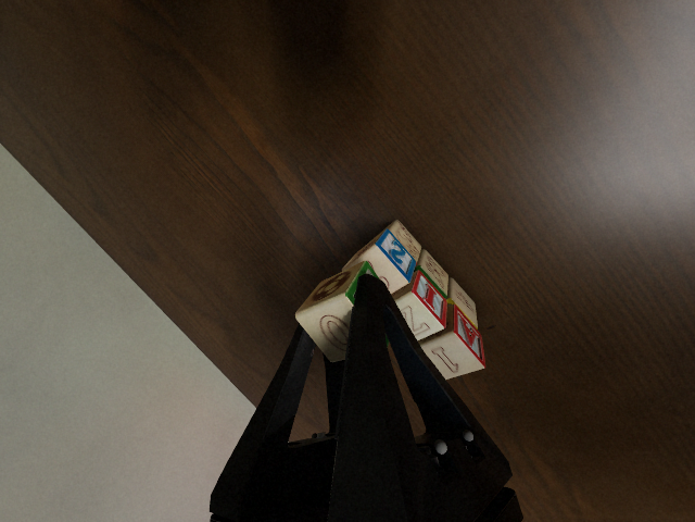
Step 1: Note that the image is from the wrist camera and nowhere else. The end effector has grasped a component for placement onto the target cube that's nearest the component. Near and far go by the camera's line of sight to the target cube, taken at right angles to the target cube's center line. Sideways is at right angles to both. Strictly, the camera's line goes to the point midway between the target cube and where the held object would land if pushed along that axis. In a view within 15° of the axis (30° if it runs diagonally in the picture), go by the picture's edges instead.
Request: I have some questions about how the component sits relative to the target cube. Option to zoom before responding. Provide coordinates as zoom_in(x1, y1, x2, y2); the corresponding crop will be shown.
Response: zoom_in(330, 240, 490, 400)
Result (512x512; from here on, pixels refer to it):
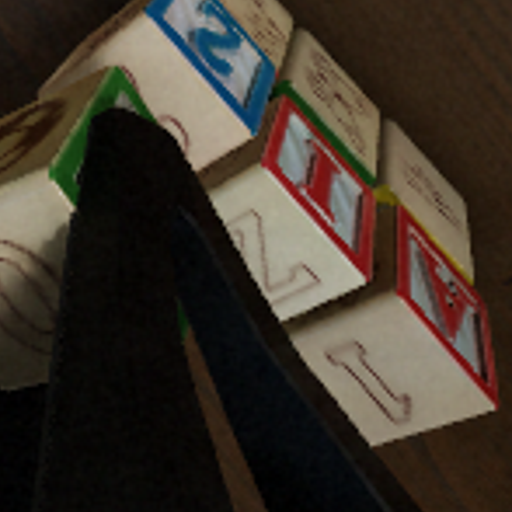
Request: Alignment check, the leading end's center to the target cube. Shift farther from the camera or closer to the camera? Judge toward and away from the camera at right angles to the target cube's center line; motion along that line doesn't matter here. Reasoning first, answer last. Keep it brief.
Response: Leading end at (92, 169), target cube at (138, 118)
Gap along the axis ≈ 18.7 mm
Pushed straight on, it lands at (125, 116)
Its miss has a component of 5.4 px farther from the camera
Scale that way ≈ 4.6 px/mm
Offset = 5.4 / 4.6 = 1.2 mm
Answer: closer
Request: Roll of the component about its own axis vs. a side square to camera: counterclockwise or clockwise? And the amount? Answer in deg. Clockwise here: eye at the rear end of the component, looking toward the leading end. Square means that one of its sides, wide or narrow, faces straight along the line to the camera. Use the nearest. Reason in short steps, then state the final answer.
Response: Across its leading end, its midline runs from (40, 96) to (141, 238)
Square to the camera, that would run from (11, 126) to (174, 213)
So it's rolled about 33° clockwise
Answer: clockwise, 33°
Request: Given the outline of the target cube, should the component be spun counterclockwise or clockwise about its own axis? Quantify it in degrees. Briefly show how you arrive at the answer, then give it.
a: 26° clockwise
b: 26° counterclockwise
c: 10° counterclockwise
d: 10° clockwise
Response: Across its leading end, its midline runs from (40, 96) to (141, 238)
Matched to the target cube, that would run from (28, 103) to (153, 233)
So it's rolled about 10° clockwise
Answer: c
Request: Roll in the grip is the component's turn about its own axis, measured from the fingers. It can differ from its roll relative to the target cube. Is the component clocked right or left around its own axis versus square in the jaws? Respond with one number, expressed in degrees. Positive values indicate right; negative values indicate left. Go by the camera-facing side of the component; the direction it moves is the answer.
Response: 2
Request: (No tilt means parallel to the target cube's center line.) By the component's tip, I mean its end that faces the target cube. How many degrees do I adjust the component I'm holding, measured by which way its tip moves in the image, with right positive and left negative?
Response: 3°
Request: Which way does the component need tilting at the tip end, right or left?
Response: Right
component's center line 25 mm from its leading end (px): (37, 272)
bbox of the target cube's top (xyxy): [32, 10, 255, 211]
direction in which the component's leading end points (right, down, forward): [0.34, -0.45, 0.83]
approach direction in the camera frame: [0.37, -0.41, 0.83]
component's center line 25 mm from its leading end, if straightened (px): (31, 264)
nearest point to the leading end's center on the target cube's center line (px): (105, 171)
